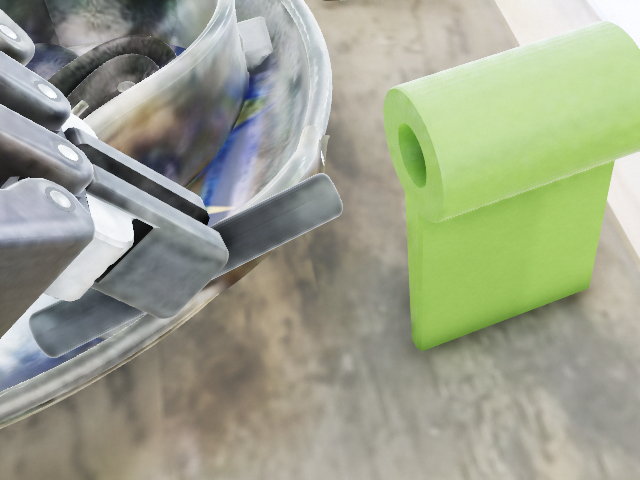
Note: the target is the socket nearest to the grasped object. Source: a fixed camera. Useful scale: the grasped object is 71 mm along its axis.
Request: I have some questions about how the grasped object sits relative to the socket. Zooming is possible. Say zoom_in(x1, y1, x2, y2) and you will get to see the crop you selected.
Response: zoom_in(200, 60, 490, 350)
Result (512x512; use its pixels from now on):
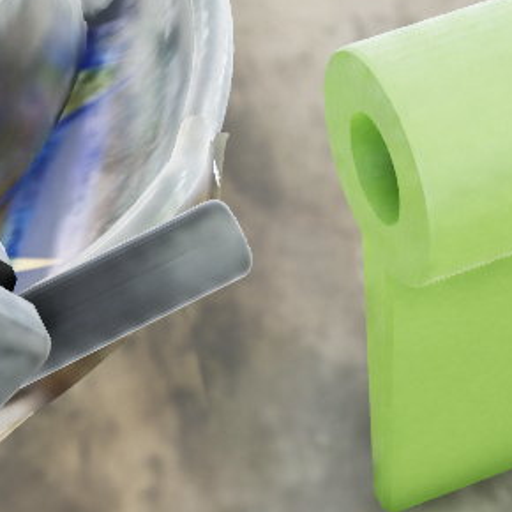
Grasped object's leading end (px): (239, 231)
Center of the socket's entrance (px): (374, 169)
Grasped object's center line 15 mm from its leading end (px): (131, 285)
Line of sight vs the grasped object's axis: 83.6°
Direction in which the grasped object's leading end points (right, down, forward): [0.89, -0.45, 0.08]
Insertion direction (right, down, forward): [0.93, -0.32, 0.20]
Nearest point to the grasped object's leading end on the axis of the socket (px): (237, 215)
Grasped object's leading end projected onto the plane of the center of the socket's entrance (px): (375, 186)
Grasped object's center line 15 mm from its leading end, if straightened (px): (126, 270)
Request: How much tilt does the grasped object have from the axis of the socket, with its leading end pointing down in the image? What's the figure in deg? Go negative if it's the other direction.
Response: -7.7
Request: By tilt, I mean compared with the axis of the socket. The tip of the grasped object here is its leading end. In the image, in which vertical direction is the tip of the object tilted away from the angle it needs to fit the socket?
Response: Up
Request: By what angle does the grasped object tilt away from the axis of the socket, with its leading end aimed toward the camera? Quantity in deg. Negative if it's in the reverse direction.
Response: +7.0
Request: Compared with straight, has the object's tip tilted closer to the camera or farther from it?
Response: Closer to the camera.
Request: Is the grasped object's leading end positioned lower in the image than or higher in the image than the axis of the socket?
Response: Lower
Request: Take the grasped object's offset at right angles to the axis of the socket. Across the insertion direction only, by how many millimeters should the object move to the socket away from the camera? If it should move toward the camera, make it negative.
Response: -1.9 mm
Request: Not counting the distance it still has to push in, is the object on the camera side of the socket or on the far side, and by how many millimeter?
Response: On the far side, 1.9 mm.
